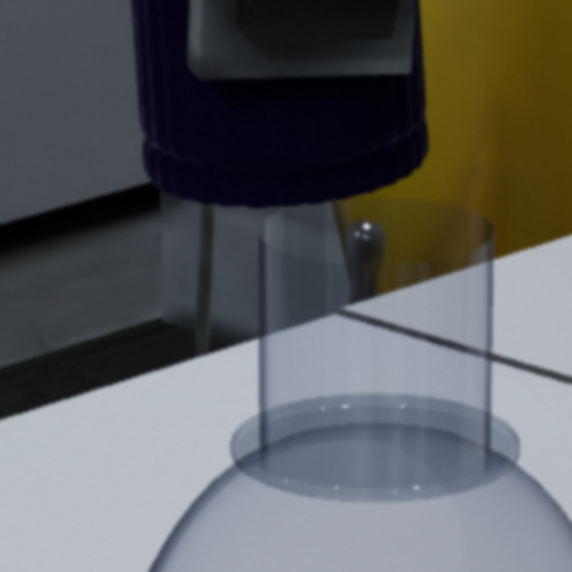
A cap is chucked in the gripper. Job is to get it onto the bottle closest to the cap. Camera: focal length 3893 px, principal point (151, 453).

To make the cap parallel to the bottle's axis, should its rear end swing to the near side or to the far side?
Far side
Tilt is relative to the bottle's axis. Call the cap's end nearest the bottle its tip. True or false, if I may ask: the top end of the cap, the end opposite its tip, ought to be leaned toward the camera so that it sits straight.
False
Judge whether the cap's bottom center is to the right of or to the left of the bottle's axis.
Left
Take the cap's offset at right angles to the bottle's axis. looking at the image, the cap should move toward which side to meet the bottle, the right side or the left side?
the right side
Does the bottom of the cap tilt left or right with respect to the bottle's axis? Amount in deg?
Right, 3.6 degrees
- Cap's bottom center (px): (286, 164)
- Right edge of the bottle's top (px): (521, 439)
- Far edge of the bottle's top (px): (373, 391)
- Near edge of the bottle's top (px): (376, 490)
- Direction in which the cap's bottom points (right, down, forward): [0.08, 0.92, 0.38]
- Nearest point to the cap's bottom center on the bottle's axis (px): (375, 164)
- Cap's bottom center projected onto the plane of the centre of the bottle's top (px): (288, 438)
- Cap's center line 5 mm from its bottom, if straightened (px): (286, 117)
